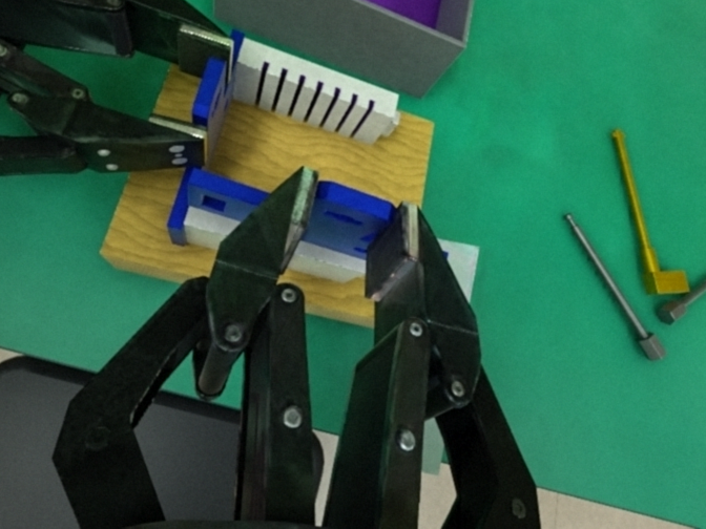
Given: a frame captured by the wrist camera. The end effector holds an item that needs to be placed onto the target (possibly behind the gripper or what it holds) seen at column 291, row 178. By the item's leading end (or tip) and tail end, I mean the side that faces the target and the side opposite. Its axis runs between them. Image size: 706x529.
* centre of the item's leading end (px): [306, 235]
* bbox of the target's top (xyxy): [98, 32, 435, 326]
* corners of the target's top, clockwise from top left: [182, 32], [435, 121], [403, 326], [98, 254]
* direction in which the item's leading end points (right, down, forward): [-0.32, 0.18, 0.93]
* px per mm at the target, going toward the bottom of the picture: 1.8
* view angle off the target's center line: 23 degrees
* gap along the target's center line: 37.2 mm
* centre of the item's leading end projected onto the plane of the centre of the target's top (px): [291, 252]
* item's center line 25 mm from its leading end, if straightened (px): [320, 220]

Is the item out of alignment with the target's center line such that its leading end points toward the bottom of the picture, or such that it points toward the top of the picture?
up

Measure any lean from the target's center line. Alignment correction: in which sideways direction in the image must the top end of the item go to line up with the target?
Left

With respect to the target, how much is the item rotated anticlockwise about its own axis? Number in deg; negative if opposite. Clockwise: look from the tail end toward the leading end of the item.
-2

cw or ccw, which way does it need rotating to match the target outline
ccw

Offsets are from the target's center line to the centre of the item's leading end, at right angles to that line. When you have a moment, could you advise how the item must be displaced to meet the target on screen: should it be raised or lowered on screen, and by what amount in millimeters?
Raised, 40.0 mm

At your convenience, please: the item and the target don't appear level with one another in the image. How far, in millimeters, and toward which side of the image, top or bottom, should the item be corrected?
Toward the top, 40.0 mm
